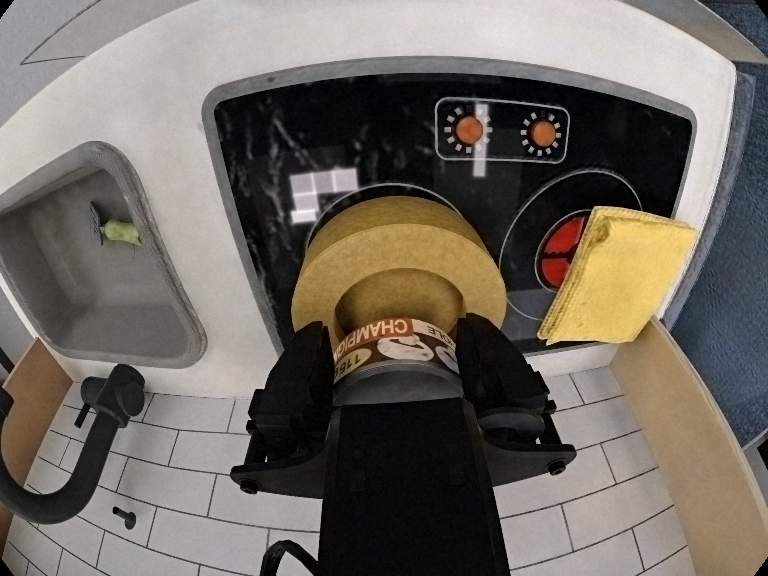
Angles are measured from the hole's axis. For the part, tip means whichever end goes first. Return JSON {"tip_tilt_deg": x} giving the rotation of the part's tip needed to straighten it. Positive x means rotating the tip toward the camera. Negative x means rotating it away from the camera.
{"tip_tilt_deg": 7}
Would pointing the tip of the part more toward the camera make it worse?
No
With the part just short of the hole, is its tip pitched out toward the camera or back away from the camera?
Back away from the camera
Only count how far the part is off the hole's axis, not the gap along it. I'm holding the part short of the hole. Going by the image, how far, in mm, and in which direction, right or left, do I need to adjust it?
4.5 mm, right
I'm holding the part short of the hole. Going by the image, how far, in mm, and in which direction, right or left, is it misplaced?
4.5 mm, left
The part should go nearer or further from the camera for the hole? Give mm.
Nearer, 19.5 mm.
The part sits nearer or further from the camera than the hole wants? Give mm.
Further, 19.5 mm.
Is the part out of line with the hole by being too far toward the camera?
No
